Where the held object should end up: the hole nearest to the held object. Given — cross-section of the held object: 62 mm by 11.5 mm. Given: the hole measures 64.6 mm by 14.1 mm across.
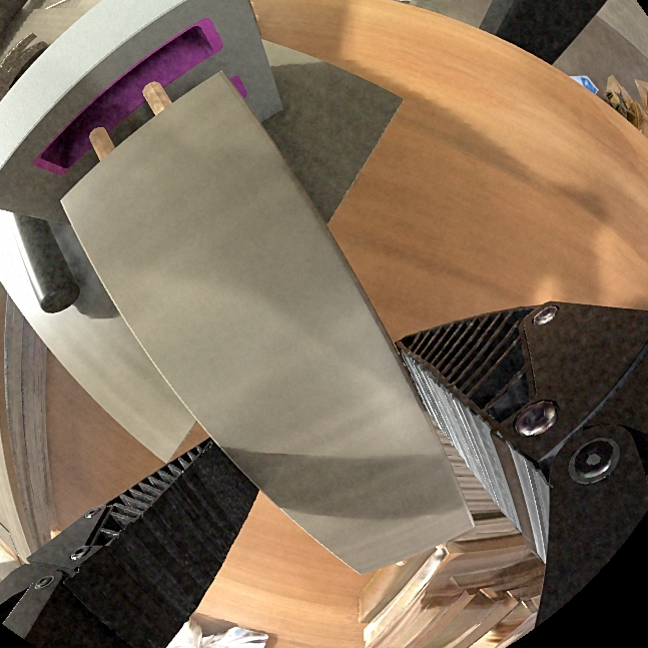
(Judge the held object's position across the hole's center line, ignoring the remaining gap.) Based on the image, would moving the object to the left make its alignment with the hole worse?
Yes

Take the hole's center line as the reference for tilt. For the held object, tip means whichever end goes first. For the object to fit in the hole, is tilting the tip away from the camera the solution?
Yes

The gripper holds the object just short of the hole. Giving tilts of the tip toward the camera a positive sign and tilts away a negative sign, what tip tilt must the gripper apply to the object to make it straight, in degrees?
-12°

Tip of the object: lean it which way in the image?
Right

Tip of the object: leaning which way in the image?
Left
